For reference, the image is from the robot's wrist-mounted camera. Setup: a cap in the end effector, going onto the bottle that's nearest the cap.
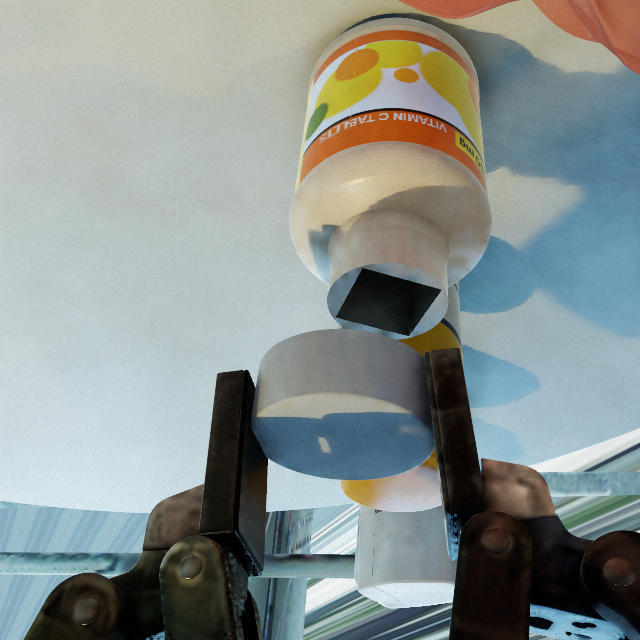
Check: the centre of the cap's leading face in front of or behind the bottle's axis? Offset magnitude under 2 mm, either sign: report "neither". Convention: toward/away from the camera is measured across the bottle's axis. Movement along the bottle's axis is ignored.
in front
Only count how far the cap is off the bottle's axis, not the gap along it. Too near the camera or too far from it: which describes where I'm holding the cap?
Too near the camera.
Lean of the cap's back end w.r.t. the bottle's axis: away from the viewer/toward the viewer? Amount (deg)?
away, 2°
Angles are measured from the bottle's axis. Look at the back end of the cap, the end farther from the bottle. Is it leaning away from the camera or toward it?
Away
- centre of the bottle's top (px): [386, 304]
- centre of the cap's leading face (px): [345, 380]
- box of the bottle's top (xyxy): [327, 263, 448, 339]
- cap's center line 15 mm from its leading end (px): [341, 440]
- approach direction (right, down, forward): [0.08, -0.79, 0.61]
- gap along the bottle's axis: 28.7 mm
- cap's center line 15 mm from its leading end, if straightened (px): [341, 439]
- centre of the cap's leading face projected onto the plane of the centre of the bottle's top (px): [352, 283]
